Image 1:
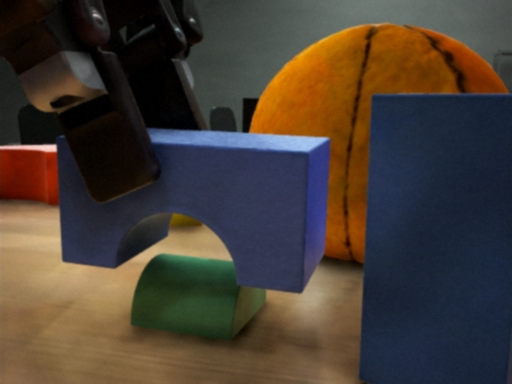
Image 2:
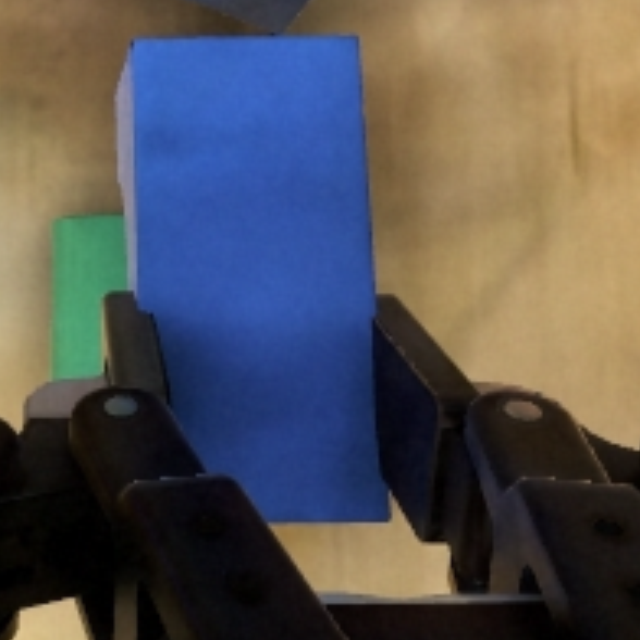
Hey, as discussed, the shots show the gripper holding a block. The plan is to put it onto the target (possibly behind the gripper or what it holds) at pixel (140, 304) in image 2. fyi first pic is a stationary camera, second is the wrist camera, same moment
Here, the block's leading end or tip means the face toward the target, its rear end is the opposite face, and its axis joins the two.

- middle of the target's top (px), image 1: x=203, y=259
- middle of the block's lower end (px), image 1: x=198, y=258
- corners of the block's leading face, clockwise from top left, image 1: x=61, y=262, x=122, y=231, x=324, y=254, x=302, y=295
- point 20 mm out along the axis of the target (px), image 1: x=202, y=202
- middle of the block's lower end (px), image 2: x=215, y=281
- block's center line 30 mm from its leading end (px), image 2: x=247, y=273
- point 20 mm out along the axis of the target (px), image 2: x=145, y=305
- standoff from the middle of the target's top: 0.46 cm
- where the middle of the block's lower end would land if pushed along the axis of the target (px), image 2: x=212, y=281
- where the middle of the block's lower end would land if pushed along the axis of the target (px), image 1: x=198, y=272

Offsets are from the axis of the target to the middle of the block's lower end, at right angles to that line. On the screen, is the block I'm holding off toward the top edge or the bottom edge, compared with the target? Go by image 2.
top

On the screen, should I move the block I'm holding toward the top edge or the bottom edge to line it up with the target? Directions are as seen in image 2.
bottom

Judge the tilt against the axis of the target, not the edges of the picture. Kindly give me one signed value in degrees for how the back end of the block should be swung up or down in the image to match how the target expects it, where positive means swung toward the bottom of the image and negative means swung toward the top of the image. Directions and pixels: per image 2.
+1.5°

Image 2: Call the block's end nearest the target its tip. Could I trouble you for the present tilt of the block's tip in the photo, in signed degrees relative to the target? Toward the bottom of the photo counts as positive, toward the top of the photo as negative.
+1.5°

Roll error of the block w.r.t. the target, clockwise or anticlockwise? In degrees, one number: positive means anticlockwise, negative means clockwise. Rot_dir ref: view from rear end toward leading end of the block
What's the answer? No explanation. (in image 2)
+0.9
